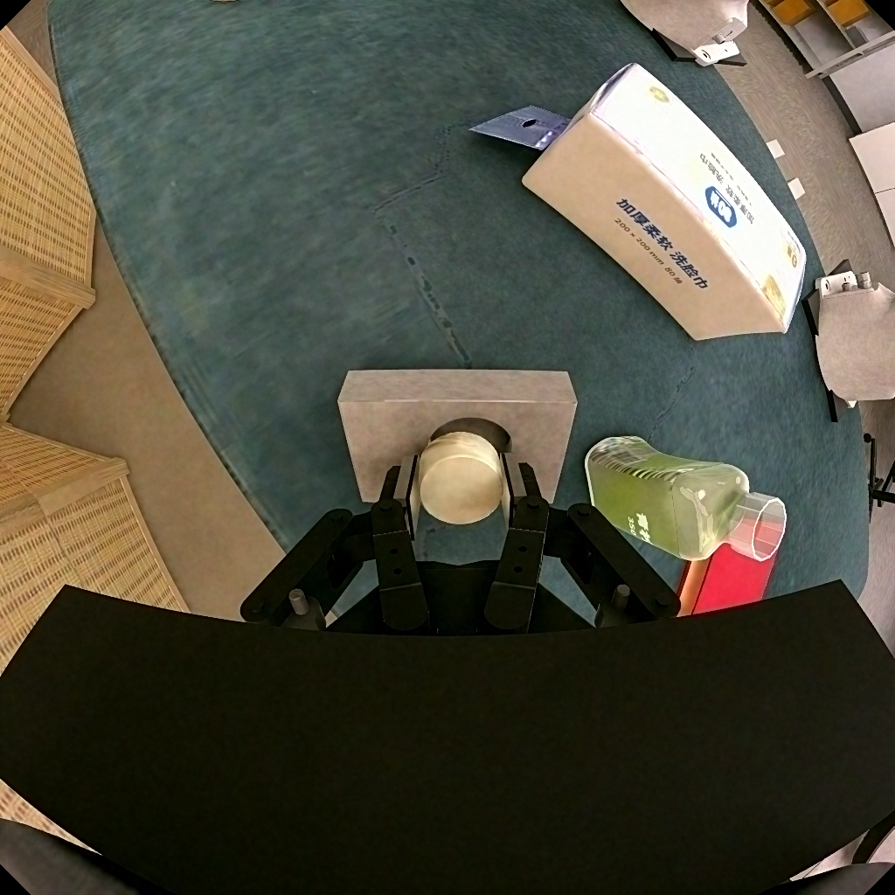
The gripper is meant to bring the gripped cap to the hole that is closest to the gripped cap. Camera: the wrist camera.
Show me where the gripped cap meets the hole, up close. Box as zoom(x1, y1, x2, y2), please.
zoom(380, 370, 570, 560)
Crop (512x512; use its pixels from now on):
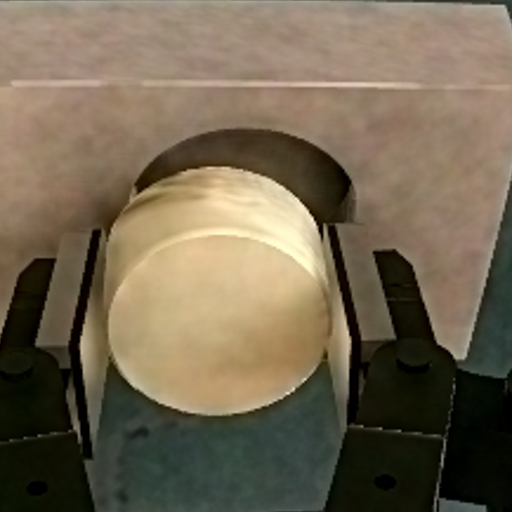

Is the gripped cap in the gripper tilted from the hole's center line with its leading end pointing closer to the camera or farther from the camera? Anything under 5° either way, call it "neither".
Farther

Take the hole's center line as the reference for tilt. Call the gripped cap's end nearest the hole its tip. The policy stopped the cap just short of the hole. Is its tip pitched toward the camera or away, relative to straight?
Its tip is pitched away from the camera.
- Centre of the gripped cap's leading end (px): [214, 264]
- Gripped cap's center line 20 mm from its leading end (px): [218, 329]
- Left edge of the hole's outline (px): [128, 216]
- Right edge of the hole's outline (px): [358, 216]
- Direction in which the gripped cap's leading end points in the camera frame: [-0.01, -0.48, 0.87]
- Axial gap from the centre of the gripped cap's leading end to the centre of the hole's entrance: 12.1 mm
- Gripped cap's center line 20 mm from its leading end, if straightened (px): [213, 353]
